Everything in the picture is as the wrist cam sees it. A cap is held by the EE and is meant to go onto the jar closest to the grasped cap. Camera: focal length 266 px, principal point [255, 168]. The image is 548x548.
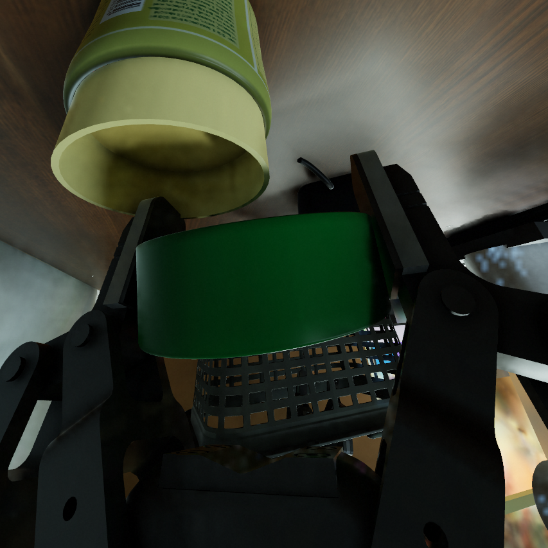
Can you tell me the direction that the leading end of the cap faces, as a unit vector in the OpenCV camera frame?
[-0.13, -0.93, 0.33]

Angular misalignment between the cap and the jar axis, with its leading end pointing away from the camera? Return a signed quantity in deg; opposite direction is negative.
-10.0

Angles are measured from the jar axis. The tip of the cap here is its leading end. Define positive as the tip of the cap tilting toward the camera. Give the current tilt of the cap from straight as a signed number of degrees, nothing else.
10.0

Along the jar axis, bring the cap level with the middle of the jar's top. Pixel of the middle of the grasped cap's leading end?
[252, 191]

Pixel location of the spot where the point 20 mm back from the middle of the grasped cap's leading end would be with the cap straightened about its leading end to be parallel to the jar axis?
[260, 307]

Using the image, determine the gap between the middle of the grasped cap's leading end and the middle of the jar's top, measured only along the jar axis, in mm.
15.4 mm

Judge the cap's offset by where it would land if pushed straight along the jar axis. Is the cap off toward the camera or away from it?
away

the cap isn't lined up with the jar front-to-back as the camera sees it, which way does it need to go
forward, toward the camera

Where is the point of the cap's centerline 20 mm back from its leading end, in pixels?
[264, 306]

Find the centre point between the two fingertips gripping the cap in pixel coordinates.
[255, 190]

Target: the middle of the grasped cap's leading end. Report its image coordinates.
[255, 236]

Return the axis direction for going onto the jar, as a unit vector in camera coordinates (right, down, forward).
[-0.08, -0.86, 0.50]

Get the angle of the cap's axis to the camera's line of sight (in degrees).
84.5 deg

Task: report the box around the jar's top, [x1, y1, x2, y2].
[50, 118, 270, 219]

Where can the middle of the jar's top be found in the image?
[171, 185]

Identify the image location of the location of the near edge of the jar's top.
[151, 118]

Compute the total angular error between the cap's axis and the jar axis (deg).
11.1 deg
